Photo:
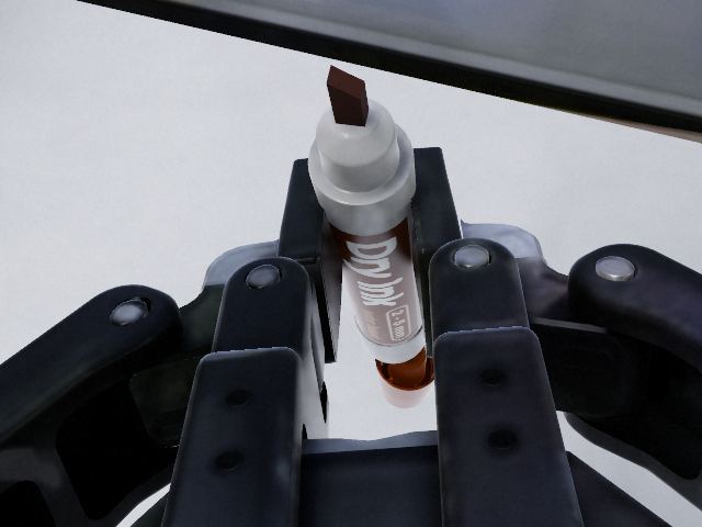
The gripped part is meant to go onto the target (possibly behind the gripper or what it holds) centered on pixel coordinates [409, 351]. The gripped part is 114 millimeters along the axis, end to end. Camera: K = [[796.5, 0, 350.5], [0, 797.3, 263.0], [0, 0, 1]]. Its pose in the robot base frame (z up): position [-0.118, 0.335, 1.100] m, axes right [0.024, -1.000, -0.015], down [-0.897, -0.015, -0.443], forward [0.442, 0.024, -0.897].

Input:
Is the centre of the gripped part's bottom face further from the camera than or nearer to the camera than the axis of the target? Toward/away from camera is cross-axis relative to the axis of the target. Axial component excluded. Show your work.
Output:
Lower end at [393, 331], target at [409, 351]
Gap along the axis ≈ 1.6 mm
Pushed straight on, it lands at [393, 333]
Its miss has a component of 15.7 px further from the camera
Scale that way ≈ 3.53 px/mm
Offset = 15.7 / 3.53 = 4.4 mm
So: Further
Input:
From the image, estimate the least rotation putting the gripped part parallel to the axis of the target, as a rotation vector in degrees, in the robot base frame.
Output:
[5, 4, 0]
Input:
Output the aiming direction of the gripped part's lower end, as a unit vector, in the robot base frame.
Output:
[0.07, -0.09, -0.99]
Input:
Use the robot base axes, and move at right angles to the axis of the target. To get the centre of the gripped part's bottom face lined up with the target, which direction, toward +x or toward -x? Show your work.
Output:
Move to the right ≈ 4.7 mm, along [-0.12, -0.99, 0.00]
Move further from the camera ≈ -4.5 mm, along [0.99, -0.12, 0.00]
x: 4.7 × -0.12 + -4.5 × 0.99 = -5.0 mm
So: -x
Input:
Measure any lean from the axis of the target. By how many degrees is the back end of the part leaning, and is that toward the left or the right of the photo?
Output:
5°, toward the left.
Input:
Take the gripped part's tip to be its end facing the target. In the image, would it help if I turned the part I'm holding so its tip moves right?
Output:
No
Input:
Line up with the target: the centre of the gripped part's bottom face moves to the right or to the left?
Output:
Right
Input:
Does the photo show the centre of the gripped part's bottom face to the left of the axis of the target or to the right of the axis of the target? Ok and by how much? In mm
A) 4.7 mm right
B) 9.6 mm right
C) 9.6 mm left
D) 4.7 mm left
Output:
D
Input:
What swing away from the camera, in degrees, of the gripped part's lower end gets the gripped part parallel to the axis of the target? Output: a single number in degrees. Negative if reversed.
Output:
-5
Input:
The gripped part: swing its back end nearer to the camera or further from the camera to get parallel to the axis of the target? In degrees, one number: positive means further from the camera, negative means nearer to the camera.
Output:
5
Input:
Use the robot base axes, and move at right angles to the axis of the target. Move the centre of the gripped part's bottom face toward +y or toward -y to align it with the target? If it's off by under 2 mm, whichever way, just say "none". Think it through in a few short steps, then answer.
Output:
Move to the right ≈ 4.7 mm, along [-0.12, -0.99, 0.00]
Move further from the camera ≈ -4.5 mm, along [0.99, -0.12, 0.00]
y: 4.7 × -0.99 + -4.5 × -0.12 = -4.1 mm
So: -y
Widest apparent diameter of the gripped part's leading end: 67 px
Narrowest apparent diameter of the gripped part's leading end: 64 px
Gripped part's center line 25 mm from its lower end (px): [387, 299]
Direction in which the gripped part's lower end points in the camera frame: [0.11, 0.38, 0.92]
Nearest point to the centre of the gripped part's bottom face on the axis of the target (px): [409, 349]
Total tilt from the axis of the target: 7 degrees
